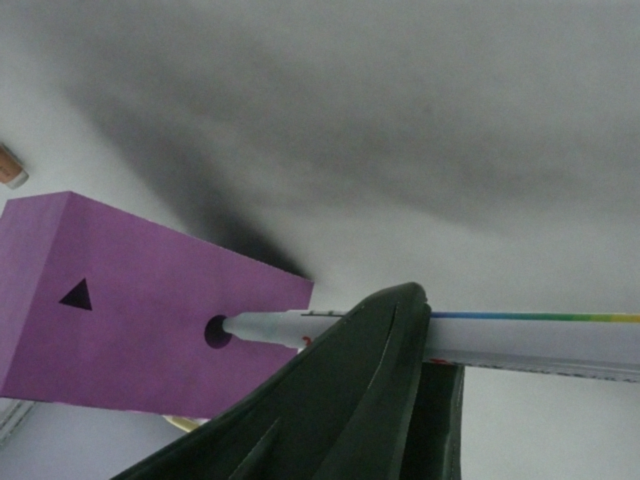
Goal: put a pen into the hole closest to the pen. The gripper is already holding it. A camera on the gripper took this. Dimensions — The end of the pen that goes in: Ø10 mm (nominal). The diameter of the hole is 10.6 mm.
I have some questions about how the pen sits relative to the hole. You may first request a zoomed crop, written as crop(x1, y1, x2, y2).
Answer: crop(170, 240, 310, 380)
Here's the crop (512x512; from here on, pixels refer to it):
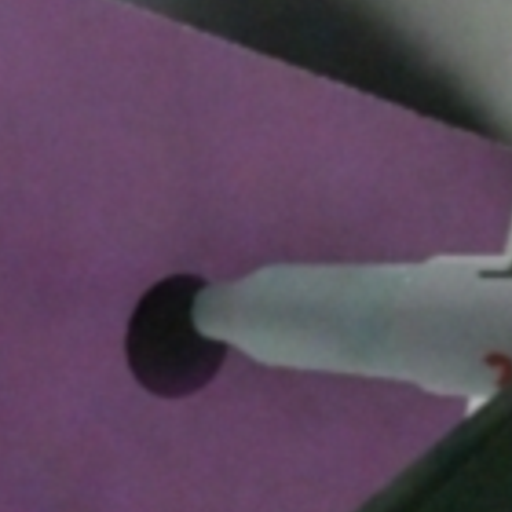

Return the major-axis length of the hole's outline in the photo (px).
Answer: 128 px

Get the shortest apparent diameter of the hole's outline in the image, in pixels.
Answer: 103 px

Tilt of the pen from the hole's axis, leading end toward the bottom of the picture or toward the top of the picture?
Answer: Down

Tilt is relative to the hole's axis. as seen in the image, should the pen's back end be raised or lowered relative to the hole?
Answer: it should be lowered.

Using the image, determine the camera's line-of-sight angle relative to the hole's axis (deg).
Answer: 35°

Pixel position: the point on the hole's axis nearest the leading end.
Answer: (181, 336)

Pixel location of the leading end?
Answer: (186, 309)

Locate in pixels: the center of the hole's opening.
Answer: (179, 335)

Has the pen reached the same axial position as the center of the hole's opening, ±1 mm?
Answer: Yes

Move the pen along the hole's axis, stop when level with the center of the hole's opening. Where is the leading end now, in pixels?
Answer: (184, 308)

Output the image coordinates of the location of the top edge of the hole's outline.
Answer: (195, 274)

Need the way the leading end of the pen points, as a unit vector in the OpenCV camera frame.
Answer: [-0.70, 0.08, 0.71]

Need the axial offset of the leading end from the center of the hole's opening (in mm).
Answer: 0.4 mm
